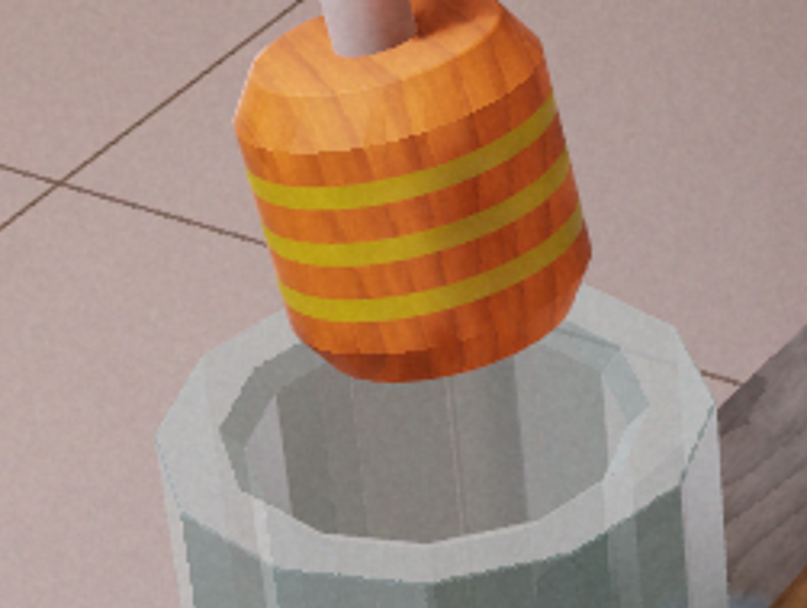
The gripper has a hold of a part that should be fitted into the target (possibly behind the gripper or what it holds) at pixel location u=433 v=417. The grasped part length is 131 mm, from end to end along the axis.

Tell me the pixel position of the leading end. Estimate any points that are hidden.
(451, 325)

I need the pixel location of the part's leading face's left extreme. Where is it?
(318, 357)

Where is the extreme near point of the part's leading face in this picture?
(454, 381)

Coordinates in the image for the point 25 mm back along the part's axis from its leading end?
(378, 50)

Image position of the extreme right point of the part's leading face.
(584, 293)

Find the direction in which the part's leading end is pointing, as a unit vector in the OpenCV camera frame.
[0.25, 0.86, 0.45]

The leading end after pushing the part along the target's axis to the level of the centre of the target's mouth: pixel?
(457, 389)

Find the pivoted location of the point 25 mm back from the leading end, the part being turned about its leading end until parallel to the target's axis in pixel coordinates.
(424, 63)

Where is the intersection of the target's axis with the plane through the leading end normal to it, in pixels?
(426, 353)

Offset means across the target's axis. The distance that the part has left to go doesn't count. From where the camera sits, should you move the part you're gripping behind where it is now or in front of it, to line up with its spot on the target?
In front

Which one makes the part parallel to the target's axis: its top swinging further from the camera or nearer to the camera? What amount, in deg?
Nearer, 9°

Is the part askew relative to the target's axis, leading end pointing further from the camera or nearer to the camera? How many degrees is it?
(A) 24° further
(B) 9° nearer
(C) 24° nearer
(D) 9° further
B

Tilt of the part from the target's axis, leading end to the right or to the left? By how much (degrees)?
Right, 8°

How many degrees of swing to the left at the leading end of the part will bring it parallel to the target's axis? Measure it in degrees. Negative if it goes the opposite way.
8
